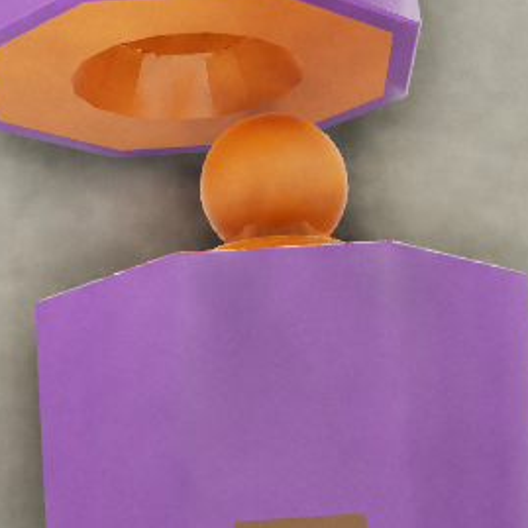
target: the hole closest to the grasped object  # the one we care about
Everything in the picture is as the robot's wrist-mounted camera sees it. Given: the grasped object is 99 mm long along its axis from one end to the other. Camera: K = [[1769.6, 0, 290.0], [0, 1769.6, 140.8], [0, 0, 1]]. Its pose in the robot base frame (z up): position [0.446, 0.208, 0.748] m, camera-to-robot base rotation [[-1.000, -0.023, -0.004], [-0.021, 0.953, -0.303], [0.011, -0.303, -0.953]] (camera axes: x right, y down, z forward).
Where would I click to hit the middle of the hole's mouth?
(188, 77)
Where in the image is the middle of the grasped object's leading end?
(269, 117)
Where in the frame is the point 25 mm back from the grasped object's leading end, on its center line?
(290, 448)
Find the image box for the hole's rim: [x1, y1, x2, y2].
[75, 33, 297, 115]
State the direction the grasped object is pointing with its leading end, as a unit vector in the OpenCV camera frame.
[-0.06, -0.94, 0.33]
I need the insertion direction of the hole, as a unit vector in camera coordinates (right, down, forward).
[-0.07, -0.94, 0.32]
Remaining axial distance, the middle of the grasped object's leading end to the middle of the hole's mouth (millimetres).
3 mm
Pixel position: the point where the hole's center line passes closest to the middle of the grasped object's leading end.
(190, 113)
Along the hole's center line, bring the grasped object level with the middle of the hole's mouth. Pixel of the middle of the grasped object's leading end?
(267, 81)
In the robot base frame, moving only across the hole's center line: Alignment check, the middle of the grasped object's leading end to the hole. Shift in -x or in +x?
+x
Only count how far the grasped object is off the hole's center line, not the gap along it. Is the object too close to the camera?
No.
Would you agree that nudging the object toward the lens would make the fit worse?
No
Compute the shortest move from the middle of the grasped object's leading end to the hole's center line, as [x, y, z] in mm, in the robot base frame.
[5.9, 0.5, 2.1]
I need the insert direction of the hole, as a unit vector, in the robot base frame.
[0.09, -1.00, -0.02]
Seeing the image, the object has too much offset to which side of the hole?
The right
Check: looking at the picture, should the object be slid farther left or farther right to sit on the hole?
Farther left
